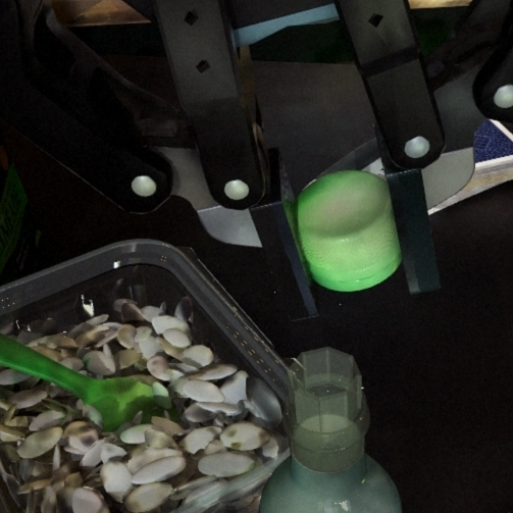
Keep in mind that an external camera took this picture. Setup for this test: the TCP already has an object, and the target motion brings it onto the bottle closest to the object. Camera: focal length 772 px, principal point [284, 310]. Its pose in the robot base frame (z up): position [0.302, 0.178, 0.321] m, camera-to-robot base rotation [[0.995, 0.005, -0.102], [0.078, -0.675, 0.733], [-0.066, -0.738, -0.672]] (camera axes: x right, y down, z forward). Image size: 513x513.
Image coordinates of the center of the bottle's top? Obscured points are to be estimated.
[324, 373]

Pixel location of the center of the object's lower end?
[354, 254]

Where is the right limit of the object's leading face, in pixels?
[404, 246]

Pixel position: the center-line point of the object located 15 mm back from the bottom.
[343, 211]

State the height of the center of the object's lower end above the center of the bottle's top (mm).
36.3 mm

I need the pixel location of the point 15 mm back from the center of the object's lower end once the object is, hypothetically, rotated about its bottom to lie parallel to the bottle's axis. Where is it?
[354, 205]

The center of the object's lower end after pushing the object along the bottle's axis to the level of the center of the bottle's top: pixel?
[355, 354]

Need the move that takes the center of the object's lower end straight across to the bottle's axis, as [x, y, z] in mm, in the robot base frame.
[-8.6, -7.2, 0.0]

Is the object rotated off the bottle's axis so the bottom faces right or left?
Right

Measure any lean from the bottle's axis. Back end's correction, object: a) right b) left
a

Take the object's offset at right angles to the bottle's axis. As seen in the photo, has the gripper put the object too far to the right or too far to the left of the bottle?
It has put it too far to the right.

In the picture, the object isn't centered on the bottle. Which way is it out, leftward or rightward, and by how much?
Rightward, 8.9 mm

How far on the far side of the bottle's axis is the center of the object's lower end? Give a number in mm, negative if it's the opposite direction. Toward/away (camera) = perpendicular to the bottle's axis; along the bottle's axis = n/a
6.8

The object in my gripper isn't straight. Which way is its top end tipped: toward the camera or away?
Toward the camera.

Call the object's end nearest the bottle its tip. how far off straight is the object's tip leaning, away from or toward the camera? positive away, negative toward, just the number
+7°

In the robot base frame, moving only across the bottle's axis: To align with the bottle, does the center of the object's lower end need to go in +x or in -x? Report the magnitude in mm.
-x, 8.6 mm

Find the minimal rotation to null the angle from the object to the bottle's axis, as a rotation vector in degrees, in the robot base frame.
[-7, 10, 0]
